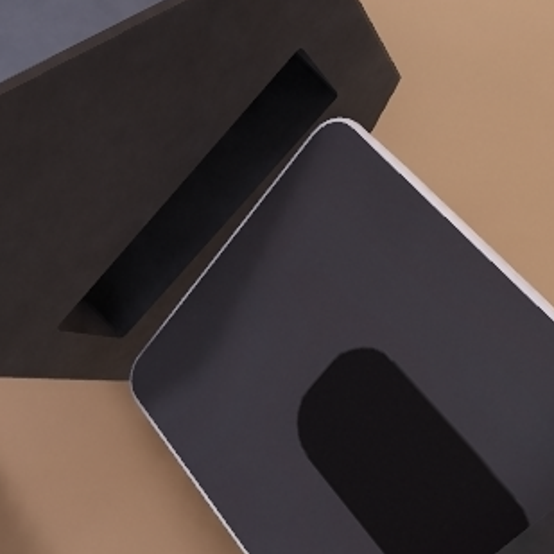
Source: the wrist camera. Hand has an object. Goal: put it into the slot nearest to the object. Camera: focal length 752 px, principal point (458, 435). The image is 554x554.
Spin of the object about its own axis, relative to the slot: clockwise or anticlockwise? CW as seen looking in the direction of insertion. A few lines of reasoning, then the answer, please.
Across its leading end, its midline runs from (160, 378) to (354, 135)
Matched to the slot, that would run from (151, 375) to (360, 141)
So it's rolled about 5° anticlockwise
So: Anticlockwise
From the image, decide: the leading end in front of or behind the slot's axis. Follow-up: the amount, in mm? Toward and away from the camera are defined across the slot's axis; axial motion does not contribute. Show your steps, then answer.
Leading end at (252, 262), slot at (202, 207)
Gap along the axis ≈ 13.1 mm
Pushed straight in, it lands at (201, 209)
Its miss has a component of 1.0 px away from the viewer
Scale that way ≈ 3.01 px/mm
Offset = 1.0 / 3.01 = 0.3 mm
So: 0.3 mm behind
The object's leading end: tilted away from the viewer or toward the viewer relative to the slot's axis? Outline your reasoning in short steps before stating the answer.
If it were straight, the object would be seen about 66° from end-on
It's seen about 51° from end-on
Its tail end leans 66 - 51 = 15° toward the viewer, so its leading end points away from the viewer
So: Away
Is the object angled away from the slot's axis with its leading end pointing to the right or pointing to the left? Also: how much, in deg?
3 deg right
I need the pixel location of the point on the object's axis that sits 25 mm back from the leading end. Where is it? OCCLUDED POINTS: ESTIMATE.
(336, 358)
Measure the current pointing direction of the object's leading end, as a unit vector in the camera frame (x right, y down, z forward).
[-0.63, -0.70, 0.33]
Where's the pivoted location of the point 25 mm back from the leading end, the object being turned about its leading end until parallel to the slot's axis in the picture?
(352, 364)
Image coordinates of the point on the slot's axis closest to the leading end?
(253, 260)
